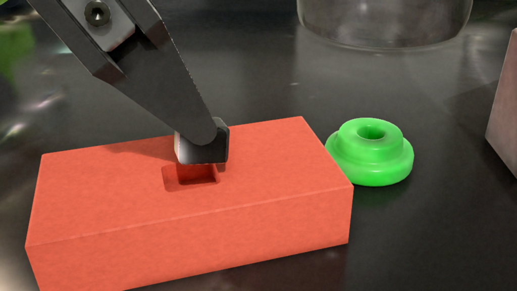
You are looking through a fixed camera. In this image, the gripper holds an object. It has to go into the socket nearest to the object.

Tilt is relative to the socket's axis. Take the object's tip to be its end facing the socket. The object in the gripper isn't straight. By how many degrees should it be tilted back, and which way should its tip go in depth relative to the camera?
12°, tip away from the camera
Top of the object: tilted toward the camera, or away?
Away
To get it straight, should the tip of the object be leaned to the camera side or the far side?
Lean it 12° to the far side.
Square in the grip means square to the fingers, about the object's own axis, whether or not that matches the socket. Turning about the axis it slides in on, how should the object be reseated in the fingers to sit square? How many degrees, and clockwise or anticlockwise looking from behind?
5 degrees clockwise
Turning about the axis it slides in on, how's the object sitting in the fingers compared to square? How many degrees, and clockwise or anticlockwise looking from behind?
5 degrees anticlockwise
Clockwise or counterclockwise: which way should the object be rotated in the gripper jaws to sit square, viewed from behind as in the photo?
Clockwise
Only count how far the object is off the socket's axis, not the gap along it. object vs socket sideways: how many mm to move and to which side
3 mm, left
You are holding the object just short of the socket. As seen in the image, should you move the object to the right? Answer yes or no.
No
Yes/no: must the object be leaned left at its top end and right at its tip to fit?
yes
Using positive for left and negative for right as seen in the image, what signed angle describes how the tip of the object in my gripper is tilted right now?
7°
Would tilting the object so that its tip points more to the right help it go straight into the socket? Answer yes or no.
yes
